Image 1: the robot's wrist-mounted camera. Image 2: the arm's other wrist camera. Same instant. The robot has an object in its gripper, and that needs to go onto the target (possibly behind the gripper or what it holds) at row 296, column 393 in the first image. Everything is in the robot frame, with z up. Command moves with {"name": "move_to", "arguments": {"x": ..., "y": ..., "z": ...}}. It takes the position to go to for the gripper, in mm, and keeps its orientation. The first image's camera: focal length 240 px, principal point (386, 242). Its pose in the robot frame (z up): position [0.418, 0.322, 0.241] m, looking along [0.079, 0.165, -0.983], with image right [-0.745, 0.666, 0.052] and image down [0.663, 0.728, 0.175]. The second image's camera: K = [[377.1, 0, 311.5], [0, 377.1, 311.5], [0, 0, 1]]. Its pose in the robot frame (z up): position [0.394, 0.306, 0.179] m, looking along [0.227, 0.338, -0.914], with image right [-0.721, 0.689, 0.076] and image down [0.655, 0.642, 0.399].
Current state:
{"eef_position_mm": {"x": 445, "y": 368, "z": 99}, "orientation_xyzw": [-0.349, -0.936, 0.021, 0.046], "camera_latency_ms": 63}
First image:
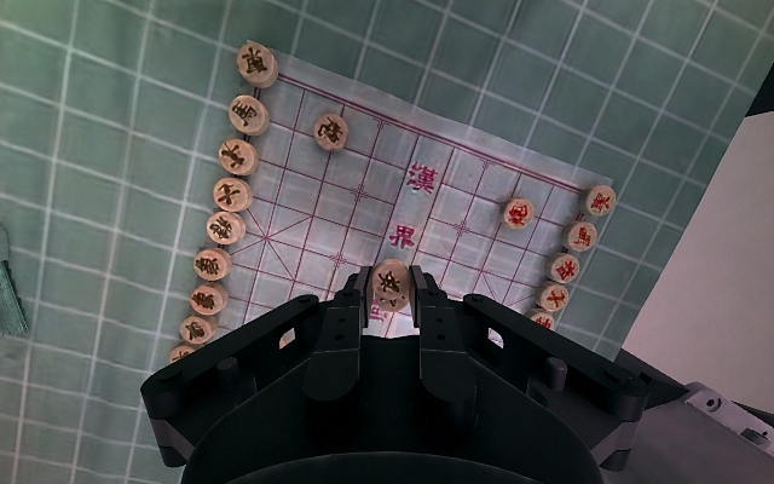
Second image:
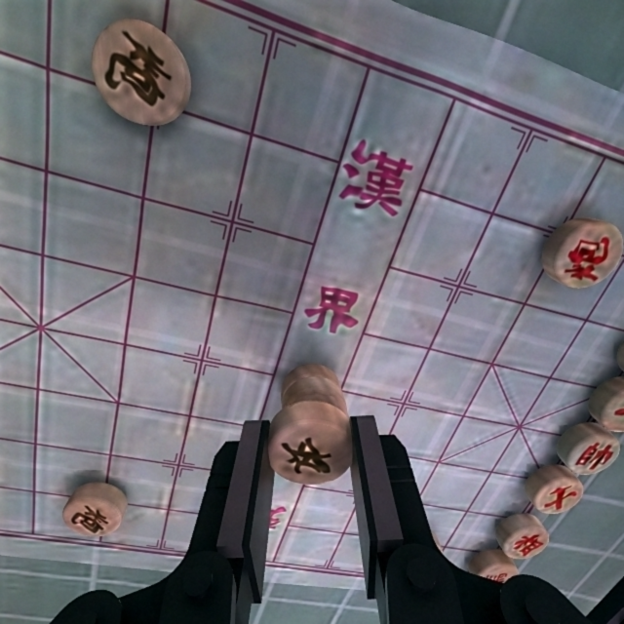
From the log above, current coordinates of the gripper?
{"x": 445, "y": 368, "z": 99}
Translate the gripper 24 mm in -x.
{"name": "move_to", "arguments": {"x": 421, "y": 368, "z": 99}}
